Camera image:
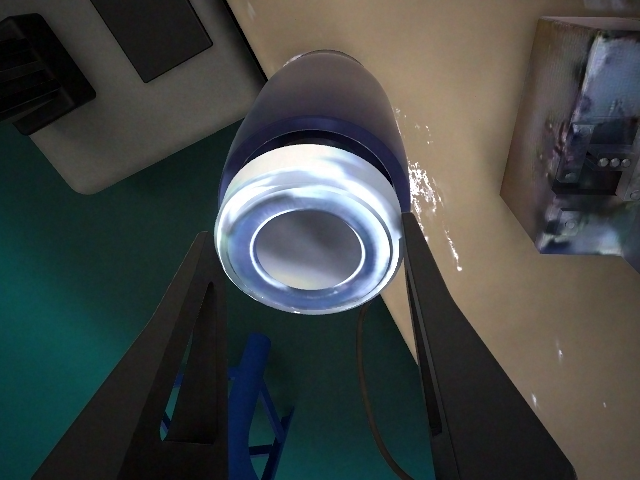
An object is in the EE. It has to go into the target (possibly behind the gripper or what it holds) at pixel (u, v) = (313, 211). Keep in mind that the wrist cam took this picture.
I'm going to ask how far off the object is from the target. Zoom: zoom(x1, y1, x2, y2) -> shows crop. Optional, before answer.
zoom(170, 60, 470, 360)
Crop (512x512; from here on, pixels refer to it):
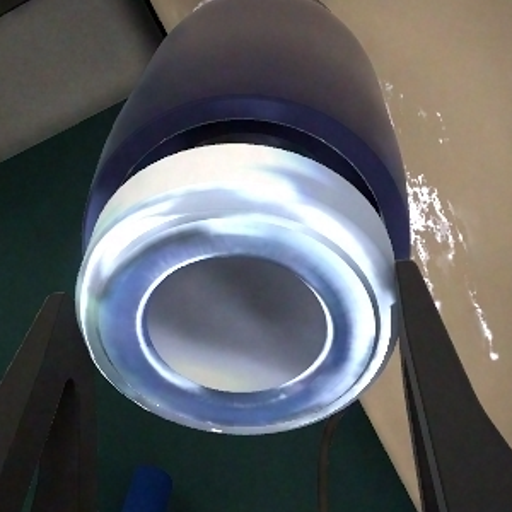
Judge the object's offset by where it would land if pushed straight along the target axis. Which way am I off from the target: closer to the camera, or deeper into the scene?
Closer to the camera.
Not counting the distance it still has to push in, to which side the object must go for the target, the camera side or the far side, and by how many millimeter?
To the far side, 4 mm.
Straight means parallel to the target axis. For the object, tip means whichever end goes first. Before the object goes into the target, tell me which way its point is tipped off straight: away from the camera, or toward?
Toward
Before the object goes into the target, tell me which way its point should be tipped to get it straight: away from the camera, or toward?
Away
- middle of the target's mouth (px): (245, 258)
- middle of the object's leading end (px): (241, 281)
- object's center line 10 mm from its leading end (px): (238, 313)
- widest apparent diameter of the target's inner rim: 284 px
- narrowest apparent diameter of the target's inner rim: 255 px
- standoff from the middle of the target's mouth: 18 mm
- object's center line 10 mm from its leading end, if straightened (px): (238, 306)
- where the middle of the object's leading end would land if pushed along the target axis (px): (245, 242)
